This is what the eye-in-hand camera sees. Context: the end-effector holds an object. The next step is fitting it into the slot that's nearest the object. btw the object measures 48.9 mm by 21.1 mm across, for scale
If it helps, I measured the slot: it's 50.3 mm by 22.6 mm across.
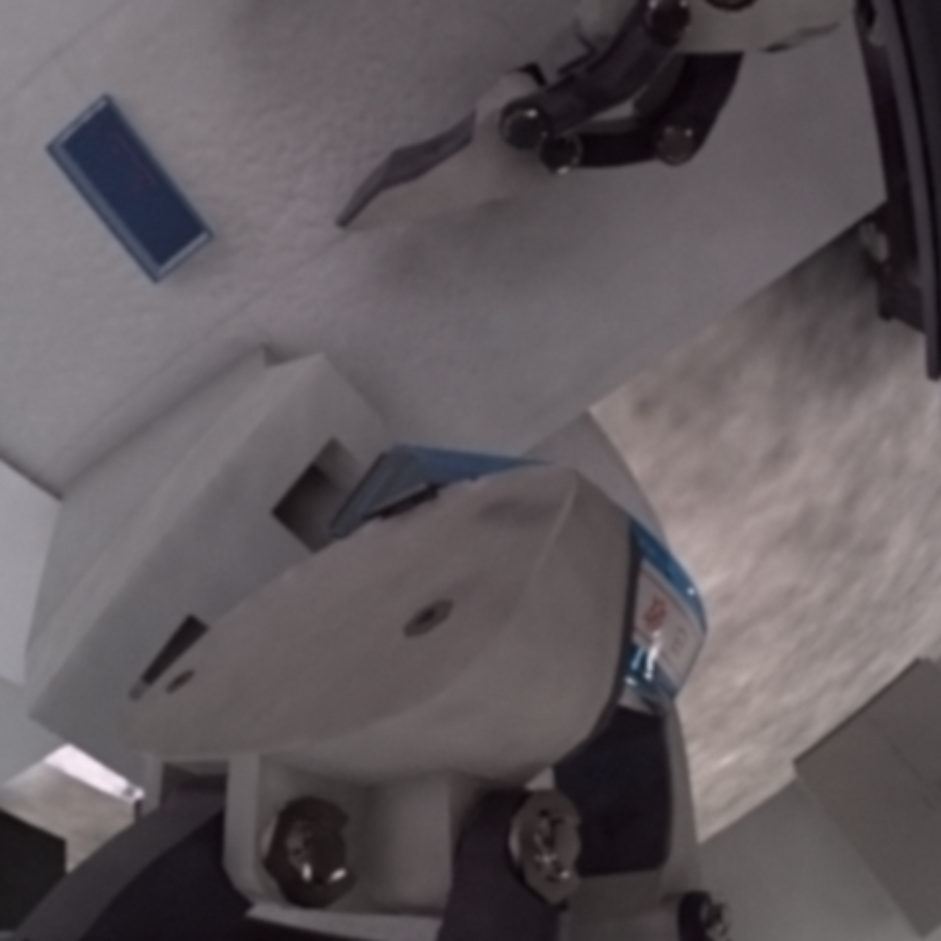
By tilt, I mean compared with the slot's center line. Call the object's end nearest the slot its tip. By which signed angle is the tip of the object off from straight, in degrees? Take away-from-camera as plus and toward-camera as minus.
+4°

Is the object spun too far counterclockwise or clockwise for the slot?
Counterclockwise

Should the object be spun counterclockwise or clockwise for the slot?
Clockwise

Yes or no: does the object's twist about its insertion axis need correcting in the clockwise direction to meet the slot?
Yes
